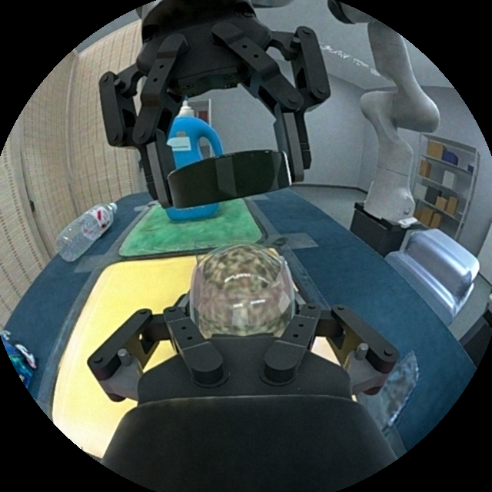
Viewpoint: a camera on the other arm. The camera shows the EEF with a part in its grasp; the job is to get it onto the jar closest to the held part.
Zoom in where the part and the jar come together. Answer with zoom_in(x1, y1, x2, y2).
zoom_in(160, 130, 340, 310)
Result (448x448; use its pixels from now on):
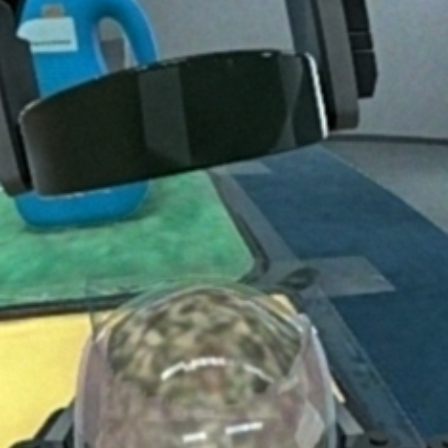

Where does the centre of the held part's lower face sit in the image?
(181, 161)

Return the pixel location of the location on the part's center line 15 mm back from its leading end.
(168, 96)

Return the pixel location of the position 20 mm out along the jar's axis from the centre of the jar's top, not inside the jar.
(201, 239)

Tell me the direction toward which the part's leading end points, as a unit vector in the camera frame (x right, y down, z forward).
[0.18, 0.92, 0.35]

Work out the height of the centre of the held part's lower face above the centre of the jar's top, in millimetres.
41 mm

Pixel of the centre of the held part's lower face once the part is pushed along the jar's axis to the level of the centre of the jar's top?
(185, 312)

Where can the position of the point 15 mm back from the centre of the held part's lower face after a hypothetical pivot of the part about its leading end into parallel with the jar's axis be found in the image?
(179, 95)

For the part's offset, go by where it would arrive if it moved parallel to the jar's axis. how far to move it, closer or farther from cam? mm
farther, 2 mm

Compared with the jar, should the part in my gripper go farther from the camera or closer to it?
It should go farther from the camera.

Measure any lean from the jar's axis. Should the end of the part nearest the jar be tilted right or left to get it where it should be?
left

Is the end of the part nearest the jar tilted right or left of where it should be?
right

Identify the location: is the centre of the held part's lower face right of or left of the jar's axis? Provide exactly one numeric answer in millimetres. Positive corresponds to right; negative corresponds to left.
-4

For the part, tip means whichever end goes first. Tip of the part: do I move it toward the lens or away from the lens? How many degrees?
Away from the lens, 11°

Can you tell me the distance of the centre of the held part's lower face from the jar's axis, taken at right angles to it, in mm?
5 mm
